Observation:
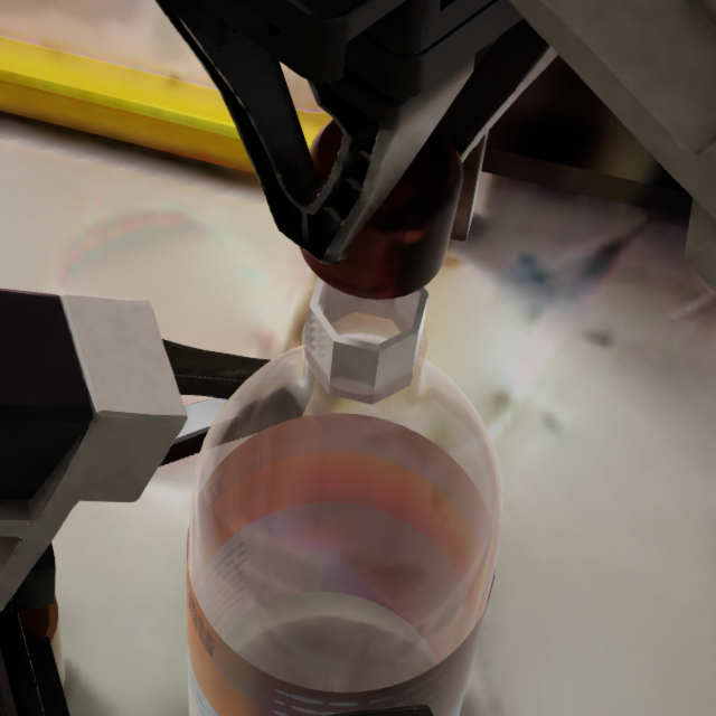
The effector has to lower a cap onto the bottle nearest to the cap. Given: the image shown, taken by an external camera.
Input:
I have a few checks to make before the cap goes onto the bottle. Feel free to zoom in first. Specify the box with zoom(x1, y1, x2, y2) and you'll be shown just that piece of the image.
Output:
zoom(160, 140, 440, 420)
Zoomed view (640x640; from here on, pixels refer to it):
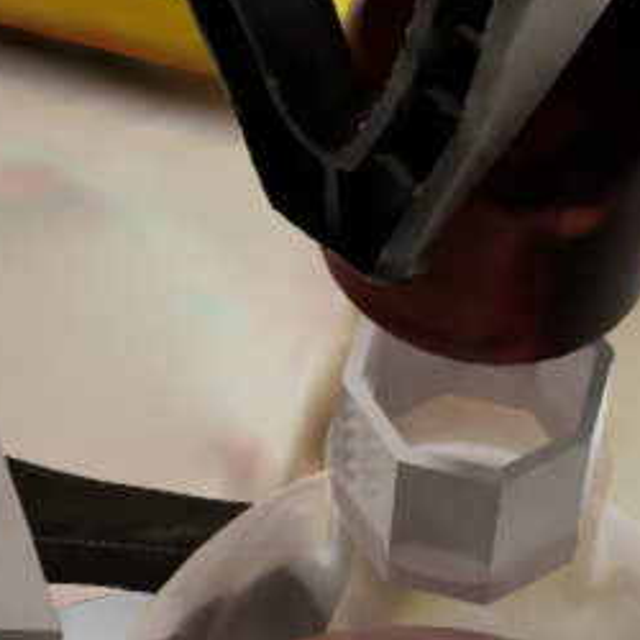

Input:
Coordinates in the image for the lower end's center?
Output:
[485, 225]

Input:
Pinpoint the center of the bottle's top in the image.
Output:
[479, 366]

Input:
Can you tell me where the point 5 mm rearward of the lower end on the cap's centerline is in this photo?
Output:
[493, 187]

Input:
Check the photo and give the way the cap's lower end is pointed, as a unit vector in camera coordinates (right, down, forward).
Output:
[-0.12, 0.56, 0.82]

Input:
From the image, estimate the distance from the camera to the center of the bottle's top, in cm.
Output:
46.6 cm

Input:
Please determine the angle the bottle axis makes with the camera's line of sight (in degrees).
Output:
32°

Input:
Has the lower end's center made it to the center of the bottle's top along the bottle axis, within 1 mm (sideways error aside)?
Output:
No

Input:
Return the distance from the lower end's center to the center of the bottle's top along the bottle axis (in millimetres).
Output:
14.6 mm

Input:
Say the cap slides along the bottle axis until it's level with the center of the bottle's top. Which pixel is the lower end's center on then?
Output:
[475, 322]

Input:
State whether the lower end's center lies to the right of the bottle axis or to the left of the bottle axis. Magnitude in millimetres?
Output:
Left, 0.8 mm

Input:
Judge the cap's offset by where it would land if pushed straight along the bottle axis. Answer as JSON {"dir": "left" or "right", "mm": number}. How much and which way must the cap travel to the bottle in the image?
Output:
{"dir": "right", "mm": 0.8}

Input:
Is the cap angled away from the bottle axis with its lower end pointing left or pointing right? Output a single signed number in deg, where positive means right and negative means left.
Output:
-3

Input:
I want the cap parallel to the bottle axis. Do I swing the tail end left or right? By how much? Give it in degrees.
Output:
Left, 3°

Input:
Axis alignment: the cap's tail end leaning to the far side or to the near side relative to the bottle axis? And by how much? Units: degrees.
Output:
Far side, 4°

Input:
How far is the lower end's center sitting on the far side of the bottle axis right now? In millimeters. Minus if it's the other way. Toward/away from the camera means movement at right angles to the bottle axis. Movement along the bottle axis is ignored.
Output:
+4.2

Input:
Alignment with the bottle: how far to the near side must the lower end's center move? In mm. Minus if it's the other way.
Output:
+4.2
